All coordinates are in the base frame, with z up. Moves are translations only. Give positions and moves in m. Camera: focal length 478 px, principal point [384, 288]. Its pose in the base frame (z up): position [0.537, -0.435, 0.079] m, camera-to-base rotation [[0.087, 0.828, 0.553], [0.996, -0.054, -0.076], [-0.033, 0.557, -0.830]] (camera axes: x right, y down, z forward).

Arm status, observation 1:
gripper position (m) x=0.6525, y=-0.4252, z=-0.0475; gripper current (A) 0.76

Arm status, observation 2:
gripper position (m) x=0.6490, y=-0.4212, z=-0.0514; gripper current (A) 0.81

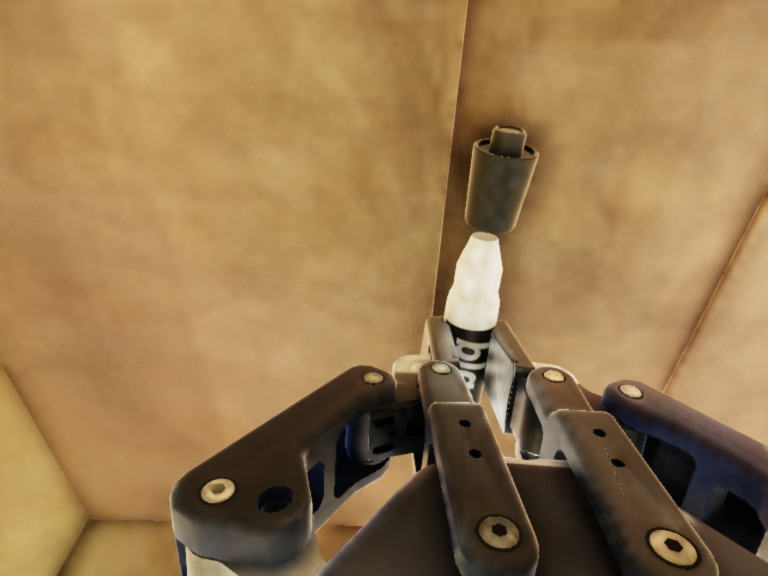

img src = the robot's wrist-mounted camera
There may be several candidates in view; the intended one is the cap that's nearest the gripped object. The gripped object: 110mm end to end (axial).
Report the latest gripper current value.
0.81 A
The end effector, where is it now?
x=0.6490, y=-0.4212, z=-0.0514
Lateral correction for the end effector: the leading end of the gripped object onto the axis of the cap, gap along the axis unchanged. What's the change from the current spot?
x=0.0001, y=0.0009, z=-0.0022
